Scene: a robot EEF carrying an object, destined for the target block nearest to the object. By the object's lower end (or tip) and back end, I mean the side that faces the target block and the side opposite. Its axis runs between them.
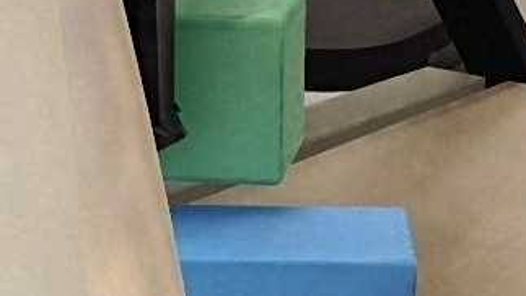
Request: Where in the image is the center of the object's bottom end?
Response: x=135, y=156
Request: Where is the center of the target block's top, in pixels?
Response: x=243, y=230
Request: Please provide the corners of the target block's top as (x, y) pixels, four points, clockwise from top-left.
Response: x=75, y=200, x=407, y=206, x=422, y=261, x=51, y=258
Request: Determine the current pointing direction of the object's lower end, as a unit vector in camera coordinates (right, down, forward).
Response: [-0.06, 0.96, 0.28]
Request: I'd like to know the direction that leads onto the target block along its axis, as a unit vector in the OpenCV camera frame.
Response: [-0.07, 0.96, 0.27]
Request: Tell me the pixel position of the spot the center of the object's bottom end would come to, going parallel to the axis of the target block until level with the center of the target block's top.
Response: x=135, y=185
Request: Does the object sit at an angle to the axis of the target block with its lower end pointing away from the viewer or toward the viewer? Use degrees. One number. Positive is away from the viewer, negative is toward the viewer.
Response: 0
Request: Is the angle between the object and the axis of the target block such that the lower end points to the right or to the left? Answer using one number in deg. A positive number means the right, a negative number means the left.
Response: 1
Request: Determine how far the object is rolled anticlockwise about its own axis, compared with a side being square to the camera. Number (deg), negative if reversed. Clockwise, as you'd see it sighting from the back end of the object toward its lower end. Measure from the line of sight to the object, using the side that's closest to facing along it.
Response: -13
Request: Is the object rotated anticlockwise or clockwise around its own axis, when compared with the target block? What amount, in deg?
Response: 8° clockwise
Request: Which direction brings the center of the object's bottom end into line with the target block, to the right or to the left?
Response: right
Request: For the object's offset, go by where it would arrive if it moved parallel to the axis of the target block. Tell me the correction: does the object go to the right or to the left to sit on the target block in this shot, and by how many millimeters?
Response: To the right, 18.6 millimeters
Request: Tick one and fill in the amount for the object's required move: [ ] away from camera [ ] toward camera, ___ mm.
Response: Toward camera, 24.5 mm
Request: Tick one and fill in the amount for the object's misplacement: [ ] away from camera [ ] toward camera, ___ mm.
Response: Away from camera, 24.5 mm
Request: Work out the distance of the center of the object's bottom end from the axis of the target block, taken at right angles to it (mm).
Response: 30.8
